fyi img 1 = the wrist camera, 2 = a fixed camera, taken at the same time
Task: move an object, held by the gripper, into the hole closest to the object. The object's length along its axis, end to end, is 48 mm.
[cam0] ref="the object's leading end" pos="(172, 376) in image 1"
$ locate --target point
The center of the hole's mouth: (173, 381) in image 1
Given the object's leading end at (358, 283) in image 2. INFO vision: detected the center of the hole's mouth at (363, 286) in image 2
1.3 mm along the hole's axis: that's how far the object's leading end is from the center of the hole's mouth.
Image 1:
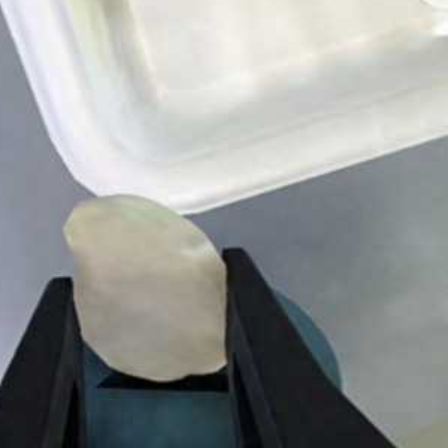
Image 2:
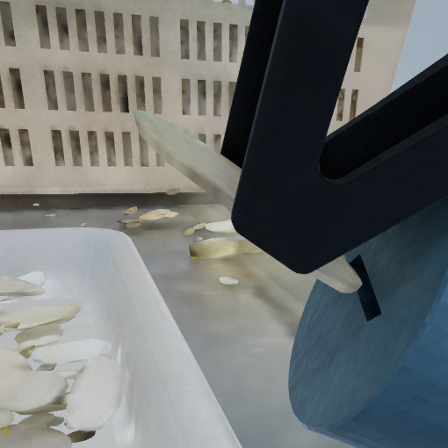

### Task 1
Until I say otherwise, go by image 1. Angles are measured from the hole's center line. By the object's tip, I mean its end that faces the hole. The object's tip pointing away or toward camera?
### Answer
away

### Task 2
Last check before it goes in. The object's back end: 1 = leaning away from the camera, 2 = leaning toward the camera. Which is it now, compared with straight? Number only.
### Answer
2
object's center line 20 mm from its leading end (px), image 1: (153, 314)
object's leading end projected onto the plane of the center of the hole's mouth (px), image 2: (363, 286)
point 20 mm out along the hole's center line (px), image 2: (272, 237)

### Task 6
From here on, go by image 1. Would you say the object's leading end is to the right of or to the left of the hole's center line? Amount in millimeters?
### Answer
0.0 mm
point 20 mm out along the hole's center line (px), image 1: (161, 303)
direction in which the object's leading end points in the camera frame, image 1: [0.15, 0.58, 0.80]
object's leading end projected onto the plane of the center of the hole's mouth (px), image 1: (173, 381)

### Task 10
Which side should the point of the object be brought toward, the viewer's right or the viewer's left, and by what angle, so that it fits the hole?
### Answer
The viewer's left, 4°

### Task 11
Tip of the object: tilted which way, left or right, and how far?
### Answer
4° to the right

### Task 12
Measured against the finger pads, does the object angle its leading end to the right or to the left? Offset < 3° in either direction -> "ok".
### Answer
right
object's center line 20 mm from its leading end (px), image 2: (276, 221)
